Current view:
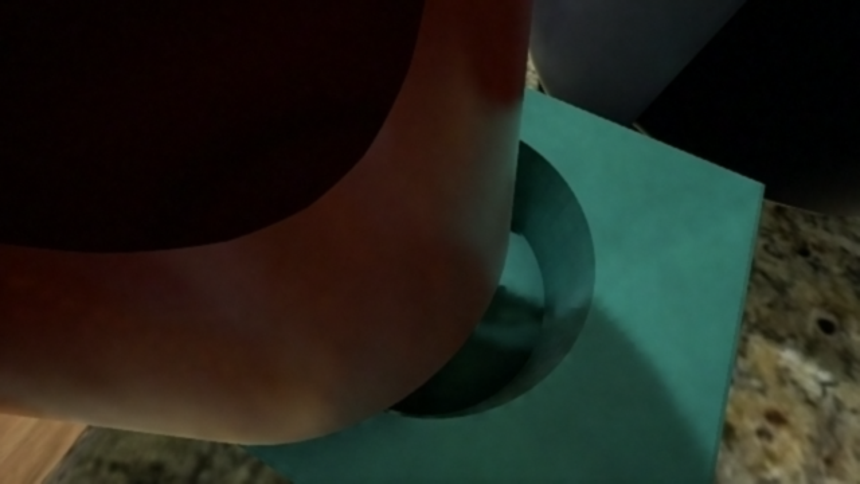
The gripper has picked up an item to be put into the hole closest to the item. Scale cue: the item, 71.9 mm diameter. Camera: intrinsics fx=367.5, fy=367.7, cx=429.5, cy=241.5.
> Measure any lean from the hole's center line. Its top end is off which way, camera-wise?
Away from the camera.
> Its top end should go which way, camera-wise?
Toward the camera.
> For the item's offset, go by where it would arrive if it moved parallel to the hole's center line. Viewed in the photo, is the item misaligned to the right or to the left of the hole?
Left
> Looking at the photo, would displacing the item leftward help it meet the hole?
No
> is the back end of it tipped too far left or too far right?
left
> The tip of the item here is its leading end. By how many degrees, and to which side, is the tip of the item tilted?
7.4° to the right
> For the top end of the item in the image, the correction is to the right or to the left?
right
